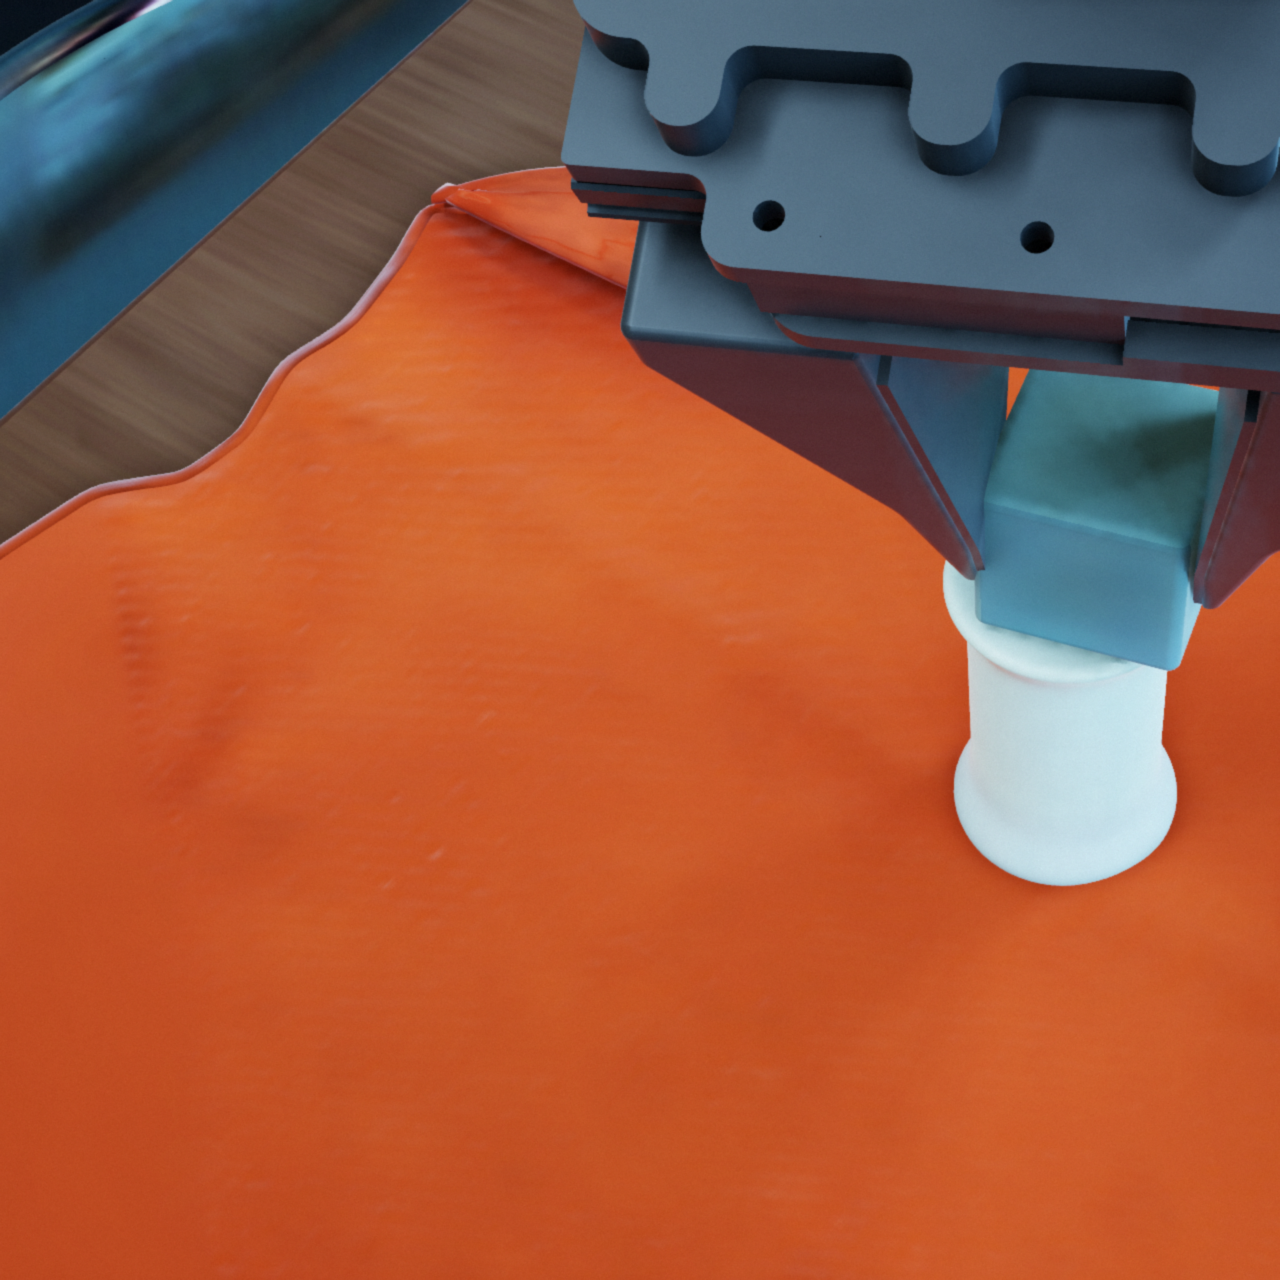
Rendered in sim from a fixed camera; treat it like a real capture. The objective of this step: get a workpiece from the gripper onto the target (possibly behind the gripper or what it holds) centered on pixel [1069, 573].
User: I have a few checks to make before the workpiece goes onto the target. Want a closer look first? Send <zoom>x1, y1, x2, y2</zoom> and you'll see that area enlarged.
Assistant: <zoom>730, 260, 1280, 810</zoom>
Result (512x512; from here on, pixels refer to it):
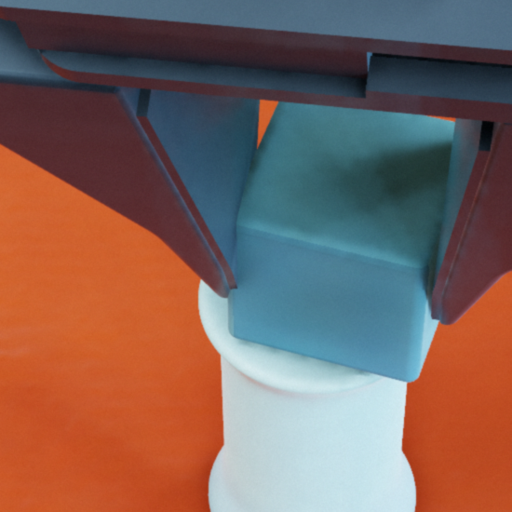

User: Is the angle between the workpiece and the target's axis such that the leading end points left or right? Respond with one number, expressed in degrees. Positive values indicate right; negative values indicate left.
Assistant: 0

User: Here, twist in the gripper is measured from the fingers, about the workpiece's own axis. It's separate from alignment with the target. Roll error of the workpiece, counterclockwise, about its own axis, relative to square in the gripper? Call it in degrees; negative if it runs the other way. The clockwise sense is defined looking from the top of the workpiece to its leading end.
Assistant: -9

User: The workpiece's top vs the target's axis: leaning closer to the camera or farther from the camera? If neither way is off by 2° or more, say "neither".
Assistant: neither

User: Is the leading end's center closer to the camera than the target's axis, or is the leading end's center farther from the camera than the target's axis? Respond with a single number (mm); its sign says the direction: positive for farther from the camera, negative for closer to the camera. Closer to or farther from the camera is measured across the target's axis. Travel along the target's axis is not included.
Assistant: -1

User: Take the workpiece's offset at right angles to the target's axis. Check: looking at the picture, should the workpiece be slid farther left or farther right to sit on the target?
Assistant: Farther left

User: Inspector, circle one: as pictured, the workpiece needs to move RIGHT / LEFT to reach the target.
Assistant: Left

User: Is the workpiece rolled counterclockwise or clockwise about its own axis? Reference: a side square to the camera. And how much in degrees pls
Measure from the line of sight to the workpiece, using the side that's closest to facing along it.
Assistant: Clockwise, 15°
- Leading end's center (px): (347, 293)
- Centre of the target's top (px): (315, 291)
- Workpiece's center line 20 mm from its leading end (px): (352, 187)
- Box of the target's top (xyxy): [198, 201, 434, 387]
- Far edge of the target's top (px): (319, 201)
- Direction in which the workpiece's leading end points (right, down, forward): [0.13, 0.60, 0.79]
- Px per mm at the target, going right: 8.1
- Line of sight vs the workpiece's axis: 38°

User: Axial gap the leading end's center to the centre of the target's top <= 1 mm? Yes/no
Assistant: Yes
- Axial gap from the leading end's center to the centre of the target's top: 1 mm
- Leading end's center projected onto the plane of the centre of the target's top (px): (347, 295)
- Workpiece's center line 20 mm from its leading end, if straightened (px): (352, 190)
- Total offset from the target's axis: 4 mm
